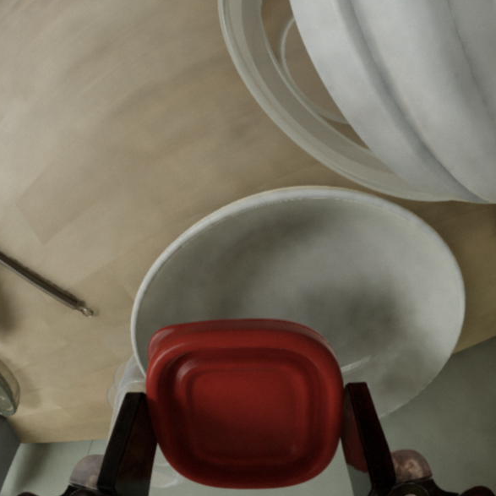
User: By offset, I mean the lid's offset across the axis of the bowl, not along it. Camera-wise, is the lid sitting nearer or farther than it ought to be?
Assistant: nearer
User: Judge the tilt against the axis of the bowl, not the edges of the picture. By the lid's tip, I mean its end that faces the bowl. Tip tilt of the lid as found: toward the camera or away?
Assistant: As found, the tip is tilted 26° away from the camera.
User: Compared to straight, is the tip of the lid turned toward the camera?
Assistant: No
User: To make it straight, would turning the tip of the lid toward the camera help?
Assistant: Yes
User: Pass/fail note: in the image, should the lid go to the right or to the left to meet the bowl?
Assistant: To the right
